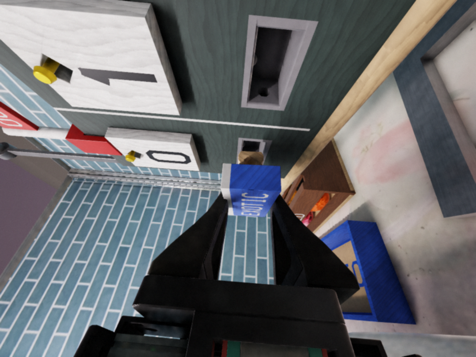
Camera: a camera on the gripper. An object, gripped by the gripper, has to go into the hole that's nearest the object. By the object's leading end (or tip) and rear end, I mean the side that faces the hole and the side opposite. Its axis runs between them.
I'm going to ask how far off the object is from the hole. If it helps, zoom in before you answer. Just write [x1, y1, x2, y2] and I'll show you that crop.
[170, 90, 330, 250]
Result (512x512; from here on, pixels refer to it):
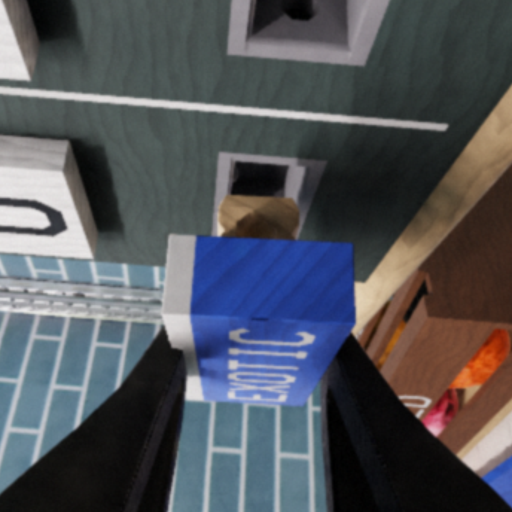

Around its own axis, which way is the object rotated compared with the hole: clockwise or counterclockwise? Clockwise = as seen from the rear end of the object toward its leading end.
Counterclockwise

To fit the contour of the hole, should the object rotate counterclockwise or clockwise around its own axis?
Clockwise

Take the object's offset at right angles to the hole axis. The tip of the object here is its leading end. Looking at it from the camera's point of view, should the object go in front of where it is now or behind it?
behind

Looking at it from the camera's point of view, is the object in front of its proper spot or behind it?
front
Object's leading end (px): x=255, y=233
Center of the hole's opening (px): x=261, y=204
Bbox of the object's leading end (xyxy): [223, 192, 295, 265]
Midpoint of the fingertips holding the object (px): x=252, y=345
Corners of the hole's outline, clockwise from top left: x=232, y=161, x=309, y=167, x=285, y=239, x=223, y=234
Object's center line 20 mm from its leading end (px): x=252, y=307
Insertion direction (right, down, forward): [0.06, -0.92, 0.38]
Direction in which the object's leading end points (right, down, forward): [0.06, -0.92, 0.38]
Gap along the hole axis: 19 mm
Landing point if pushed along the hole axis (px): x=258, y=170
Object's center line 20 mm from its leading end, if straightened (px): x=252, y=307
